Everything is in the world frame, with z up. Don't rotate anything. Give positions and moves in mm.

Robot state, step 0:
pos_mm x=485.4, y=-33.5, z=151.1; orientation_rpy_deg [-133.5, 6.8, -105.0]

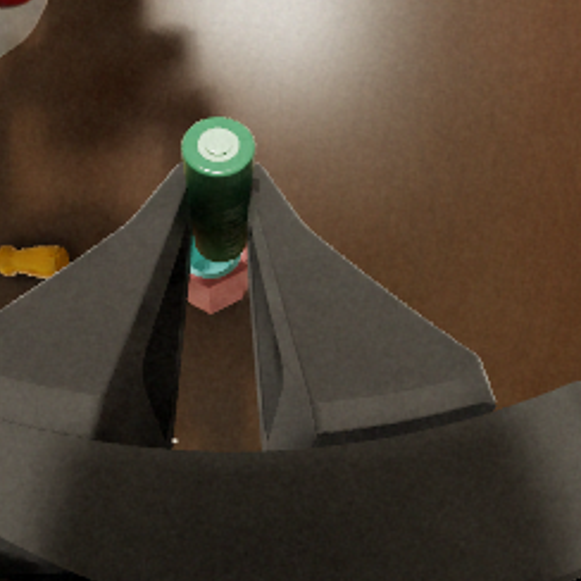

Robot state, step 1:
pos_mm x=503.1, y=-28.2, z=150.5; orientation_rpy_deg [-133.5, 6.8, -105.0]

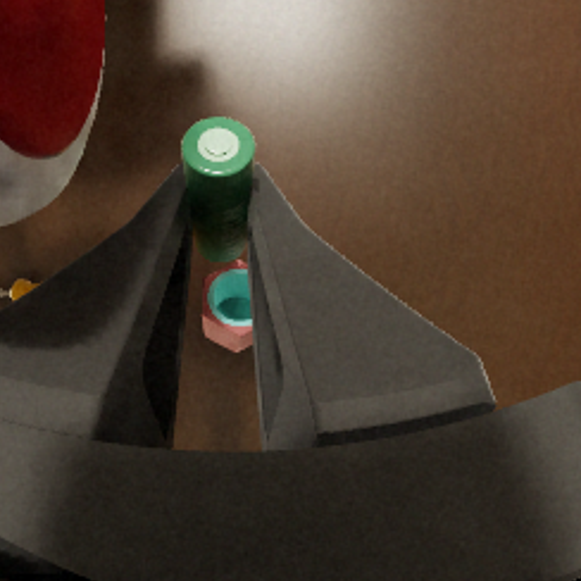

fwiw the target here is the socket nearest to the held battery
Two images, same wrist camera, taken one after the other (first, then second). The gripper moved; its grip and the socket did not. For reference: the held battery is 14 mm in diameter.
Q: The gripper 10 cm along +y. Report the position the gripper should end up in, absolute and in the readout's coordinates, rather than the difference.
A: x=503.1, y=71.8, z=150.5
